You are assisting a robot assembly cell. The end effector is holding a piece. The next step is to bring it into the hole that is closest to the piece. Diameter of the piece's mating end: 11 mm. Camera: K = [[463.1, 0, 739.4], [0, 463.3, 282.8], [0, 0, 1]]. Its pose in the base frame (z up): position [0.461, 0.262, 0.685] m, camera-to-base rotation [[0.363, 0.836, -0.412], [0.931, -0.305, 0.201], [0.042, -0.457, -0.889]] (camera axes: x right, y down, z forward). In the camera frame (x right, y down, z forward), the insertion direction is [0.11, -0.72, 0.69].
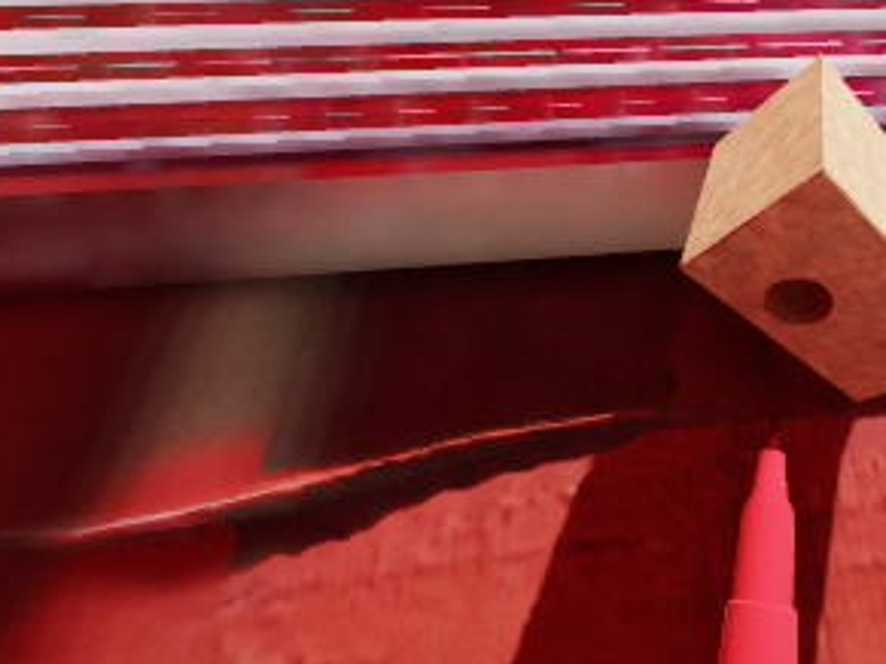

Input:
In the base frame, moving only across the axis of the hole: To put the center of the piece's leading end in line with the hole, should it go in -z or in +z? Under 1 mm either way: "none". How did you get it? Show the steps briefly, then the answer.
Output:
Move right ≈ 3.4 mm, along [0.45, 0.89, 0.12]
Move away from the camera ≈ -7.3 mm, along [0.30, -0.03, -0.95]
z: 3.4 × 0.12 + -7.3 × -0.95 = 7.3 mm
Answer: +z

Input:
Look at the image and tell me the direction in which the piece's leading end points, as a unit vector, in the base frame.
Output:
[-0.86, 0.47, -0.19]

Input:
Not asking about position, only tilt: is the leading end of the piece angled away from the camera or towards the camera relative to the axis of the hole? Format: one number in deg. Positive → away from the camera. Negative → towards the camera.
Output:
-5

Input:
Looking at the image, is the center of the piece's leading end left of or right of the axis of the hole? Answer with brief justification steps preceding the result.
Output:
Leading end at [775, 412], hole at [797, 303]
Gap along the axis ≈ 22.3 mm
Pushed straight in, it lands at [781, 323]
Its miss has a component of 15.3 px left
Scale that way ≈ 4.53 px/mm
Offset = 15.3 / 4.53 = 3.4 mm
Answer: left

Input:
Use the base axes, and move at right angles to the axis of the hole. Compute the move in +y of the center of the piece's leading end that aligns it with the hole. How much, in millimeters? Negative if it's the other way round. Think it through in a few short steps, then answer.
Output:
Move right ≈ 3.4 mm, along [0.45, 0.89, 0.12]
Move away from the camera ≈ -7.3 mm, along [0.30, -0.03, -0.95]
y: 3.4 × 0.89 + -7.3 × -0.03 = 3.2 mm
Answer: +3.2

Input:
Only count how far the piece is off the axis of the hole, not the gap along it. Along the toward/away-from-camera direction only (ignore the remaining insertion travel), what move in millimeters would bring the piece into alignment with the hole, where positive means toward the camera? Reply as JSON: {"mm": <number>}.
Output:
{"mm": 7.3}

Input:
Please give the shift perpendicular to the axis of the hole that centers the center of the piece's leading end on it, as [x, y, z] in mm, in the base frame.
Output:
[-0.7, 3.2, 7.3]

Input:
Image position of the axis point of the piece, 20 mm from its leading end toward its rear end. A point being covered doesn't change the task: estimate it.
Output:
[767, 525]

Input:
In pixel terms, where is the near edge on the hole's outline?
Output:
[799, 278]

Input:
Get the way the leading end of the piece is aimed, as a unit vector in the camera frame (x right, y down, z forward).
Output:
[0.11, -0.78, 0.62]

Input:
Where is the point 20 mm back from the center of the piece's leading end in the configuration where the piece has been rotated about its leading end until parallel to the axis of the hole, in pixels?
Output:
[767, 522]
